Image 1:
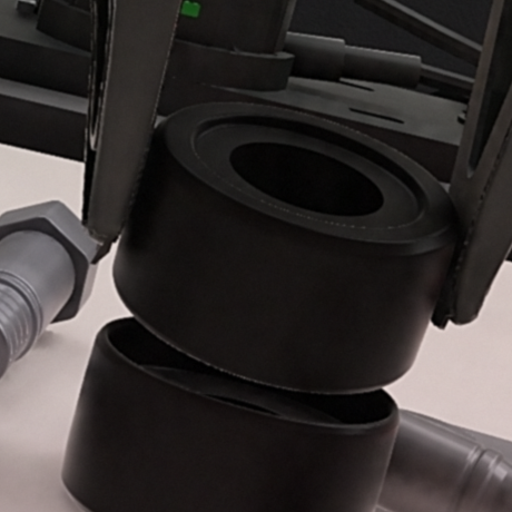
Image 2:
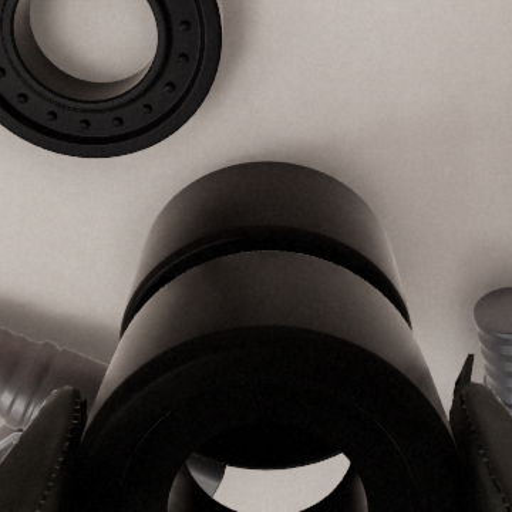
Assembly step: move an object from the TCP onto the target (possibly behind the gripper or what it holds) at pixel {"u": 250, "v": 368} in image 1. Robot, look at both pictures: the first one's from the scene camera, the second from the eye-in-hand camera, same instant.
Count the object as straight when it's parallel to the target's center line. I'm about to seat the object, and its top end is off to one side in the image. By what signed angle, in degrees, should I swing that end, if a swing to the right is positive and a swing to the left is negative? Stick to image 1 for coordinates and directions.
-2.0°
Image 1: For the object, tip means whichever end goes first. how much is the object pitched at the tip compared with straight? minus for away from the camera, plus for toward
-10.9°
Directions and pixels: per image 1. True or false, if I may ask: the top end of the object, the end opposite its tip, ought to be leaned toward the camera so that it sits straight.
False
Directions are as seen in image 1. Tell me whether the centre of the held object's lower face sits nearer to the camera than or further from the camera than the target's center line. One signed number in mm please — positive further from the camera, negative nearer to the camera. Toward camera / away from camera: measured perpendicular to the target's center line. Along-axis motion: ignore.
0
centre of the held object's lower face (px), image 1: (262, 315)
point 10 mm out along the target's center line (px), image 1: (268, 302)
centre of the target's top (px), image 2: (266, 359)
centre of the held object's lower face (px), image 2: (268, 399)
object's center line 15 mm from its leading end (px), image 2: (267, 473)
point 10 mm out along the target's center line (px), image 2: (266, 411)
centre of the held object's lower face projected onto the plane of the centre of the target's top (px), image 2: (268, 359)
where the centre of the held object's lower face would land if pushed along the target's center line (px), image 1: (248, 368)
